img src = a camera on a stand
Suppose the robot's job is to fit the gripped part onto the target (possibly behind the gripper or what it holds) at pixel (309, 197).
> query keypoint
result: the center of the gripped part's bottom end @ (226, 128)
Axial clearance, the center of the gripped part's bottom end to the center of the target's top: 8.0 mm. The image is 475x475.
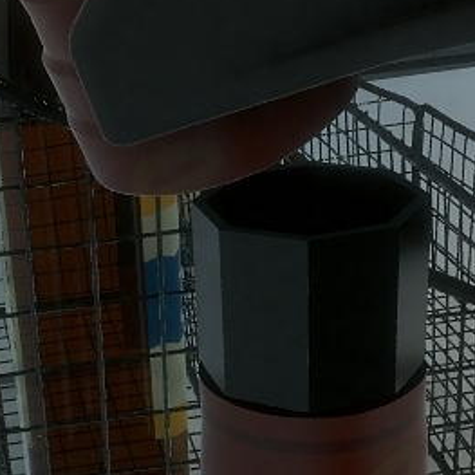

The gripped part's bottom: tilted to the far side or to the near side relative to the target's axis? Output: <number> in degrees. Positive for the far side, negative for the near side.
10

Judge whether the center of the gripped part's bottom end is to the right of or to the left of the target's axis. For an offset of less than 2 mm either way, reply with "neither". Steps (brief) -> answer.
Bottom at (226, 128), target at (309, 197)
Gap along the axis ≈ 8.0 mm
Pushed straight on, it lands at (229, 194)
Its miss has a component of 80.2 px left
Scale that way ≈ 8.73 px/mm
Offset = 80.2 / 8.73 = 9.2 mm
Final answer: left

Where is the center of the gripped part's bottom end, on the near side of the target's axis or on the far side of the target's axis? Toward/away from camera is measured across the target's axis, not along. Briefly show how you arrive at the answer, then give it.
Bottom at (226, 128), target at (309, 197)
Gap along the axis ≈ 8.0 mm
Pushed straight on, it lands at (229, 194)
Its miss has a component of 6.2 px to the far side
Scale that way ≈ 2.89 px/mm
Offset = 6.2 / 2.89 = 2.1 mm
Final answer: far side

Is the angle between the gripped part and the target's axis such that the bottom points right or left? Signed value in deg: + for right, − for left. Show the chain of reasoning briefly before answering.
Bottom at (226, 128)
10 mm back along its center line: (197, 50)
If it were straight, that would be at (223, 40)
The difference has a component of 25.8 px left
At about 9.11 px/mm, that's 25.8 / 9.11 = 2.8 mm
Its rear end leans asin(2.8 / 10) = 16° that way, so its bottom points right
Final answer: 16
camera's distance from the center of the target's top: 14.6 cm
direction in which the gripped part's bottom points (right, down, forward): [0.38, 0.76, 0.53]
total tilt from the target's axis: 19°
